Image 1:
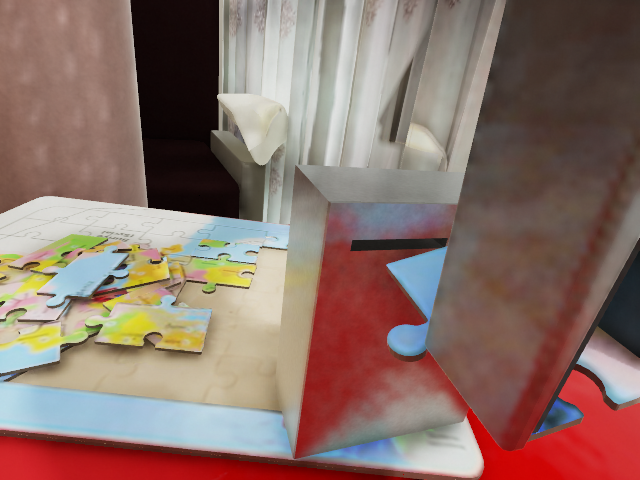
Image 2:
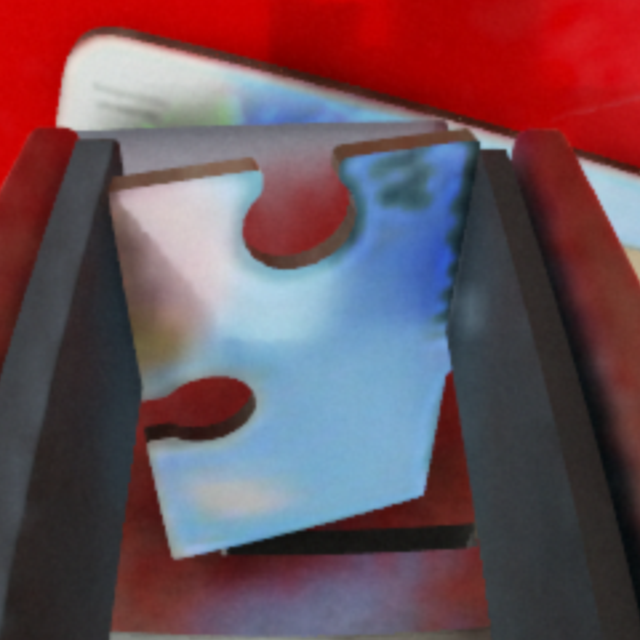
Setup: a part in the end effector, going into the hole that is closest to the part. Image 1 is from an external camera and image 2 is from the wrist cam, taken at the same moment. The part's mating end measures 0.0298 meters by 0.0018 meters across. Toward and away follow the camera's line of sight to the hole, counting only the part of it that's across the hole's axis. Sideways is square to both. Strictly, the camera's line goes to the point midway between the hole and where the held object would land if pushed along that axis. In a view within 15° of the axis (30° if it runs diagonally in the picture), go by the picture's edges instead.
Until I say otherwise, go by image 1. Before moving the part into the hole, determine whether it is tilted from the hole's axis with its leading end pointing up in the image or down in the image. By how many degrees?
up, 5 degrees
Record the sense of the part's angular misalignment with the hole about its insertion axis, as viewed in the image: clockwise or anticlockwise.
anticlockwise
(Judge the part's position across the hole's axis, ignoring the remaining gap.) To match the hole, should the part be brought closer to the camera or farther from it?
Closer
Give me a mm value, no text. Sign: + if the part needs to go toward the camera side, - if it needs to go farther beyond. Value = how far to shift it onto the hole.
4.1
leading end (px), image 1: [435, 250]
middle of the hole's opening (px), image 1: [401, 244]
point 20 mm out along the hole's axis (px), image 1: [441, 281]
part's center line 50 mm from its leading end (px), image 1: [595, 415]
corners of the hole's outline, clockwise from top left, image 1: [352, 240], [447, 237], [444, 248], [350, 251]
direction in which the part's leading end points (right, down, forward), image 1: [-0.23, -0.49, 0.84]
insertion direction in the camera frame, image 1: [-0.29, -0.44, 0.85]
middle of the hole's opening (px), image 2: [348, 541]
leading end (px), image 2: [296, 527]
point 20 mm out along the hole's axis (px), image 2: [352, 456]
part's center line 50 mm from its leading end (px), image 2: [309, 156]
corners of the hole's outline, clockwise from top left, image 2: [221, 531], [473, 523], [477, 547], [220, 555]
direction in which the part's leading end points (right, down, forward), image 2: [-0.02, 0.80, 0.60]
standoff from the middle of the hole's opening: 7.4 mm
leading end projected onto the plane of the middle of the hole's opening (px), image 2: [298, 554]
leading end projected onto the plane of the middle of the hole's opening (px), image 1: [420, 239]
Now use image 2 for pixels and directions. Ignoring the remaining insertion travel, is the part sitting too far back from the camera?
No.
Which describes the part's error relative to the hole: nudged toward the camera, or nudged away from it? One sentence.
It's nudged toward the camera.
